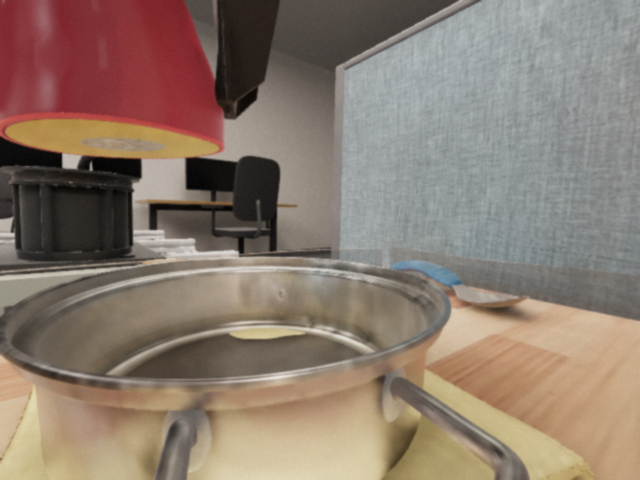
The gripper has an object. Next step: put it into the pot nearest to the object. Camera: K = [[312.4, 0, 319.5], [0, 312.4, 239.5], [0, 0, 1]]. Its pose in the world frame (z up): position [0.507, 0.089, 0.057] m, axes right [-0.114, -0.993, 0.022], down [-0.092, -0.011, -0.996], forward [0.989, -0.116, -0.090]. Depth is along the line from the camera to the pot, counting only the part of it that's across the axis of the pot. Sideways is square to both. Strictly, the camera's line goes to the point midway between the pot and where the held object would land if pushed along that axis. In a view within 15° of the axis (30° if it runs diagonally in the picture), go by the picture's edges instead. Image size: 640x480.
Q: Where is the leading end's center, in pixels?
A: [124, 144]
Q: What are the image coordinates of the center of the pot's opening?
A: [257, 283]
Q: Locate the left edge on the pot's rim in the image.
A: [31, 297]
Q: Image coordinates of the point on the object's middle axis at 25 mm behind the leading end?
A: [112, 21]
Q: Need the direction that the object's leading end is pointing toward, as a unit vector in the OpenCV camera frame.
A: [0.03, 0.99, 0.11]
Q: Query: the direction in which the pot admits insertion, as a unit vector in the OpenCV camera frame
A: [-0.02, 1.00, 0.09]
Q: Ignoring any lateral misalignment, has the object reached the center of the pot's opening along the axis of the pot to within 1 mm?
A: no
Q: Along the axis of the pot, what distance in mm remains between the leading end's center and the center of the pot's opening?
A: 34 mm
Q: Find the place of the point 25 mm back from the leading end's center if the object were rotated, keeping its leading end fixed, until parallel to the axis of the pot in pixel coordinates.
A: [120, 23]
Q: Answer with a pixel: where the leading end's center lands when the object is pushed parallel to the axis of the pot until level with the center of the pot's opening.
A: [129, 296]
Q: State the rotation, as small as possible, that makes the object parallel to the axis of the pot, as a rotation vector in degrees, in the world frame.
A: [3, 1, 0]
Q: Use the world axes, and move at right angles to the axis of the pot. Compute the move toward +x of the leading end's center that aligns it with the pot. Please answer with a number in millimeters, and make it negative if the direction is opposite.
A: 12
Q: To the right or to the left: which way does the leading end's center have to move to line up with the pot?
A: right
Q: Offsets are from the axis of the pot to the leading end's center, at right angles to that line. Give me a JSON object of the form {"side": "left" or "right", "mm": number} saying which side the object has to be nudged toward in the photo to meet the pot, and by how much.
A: {"side": "right", "mm": 30}
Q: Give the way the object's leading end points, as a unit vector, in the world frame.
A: [0.02, -0.06, -1.00]
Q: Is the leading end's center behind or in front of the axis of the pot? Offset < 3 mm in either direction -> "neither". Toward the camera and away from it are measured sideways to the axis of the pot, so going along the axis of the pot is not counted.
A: in front
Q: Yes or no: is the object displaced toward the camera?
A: Yes
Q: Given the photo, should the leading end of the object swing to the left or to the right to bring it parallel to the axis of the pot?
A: left
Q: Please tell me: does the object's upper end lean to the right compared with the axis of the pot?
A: no
